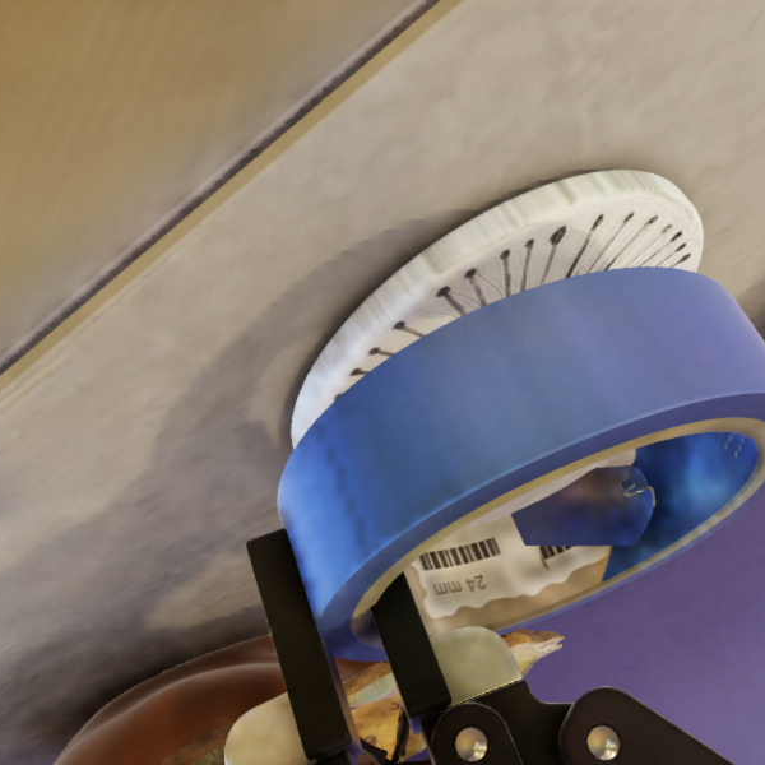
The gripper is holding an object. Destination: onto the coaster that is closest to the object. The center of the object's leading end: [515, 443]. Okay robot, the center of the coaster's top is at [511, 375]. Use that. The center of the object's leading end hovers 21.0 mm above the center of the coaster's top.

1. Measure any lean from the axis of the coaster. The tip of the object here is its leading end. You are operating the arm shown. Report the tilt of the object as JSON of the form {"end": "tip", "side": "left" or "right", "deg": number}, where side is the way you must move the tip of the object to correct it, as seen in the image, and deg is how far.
{"end": "tip", "side": "left", "deg": 6.4}
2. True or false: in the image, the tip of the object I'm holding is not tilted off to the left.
True
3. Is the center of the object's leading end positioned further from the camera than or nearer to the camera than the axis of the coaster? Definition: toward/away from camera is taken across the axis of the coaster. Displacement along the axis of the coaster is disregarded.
Nearer
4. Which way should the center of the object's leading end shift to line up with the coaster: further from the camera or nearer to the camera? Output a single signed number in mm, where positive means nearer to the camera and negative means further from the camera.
-20.3
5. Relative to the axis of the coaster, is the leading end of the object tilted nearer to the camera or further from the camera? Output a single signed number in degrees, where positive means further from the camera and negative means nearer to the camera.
6.3
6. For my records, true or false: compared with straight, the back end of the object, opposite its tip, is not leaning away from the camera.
True
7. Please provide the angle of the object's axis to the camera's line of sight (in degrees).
65.9
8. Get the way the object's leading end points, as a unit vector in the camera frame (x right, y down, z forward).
[-0.36, -0.83, 0.43]
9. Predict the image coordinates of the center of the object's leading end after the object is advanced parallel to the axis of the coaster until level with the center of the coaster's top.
[462, 362]
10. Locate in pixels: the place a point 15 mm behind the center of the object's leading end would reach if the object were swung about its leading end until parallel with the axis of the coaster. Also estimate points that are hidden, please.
[556, 507]
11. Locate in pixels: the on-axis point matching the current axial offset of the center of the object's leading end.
[560, 448]
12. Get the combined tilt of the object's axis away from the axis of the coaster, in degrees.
9.0
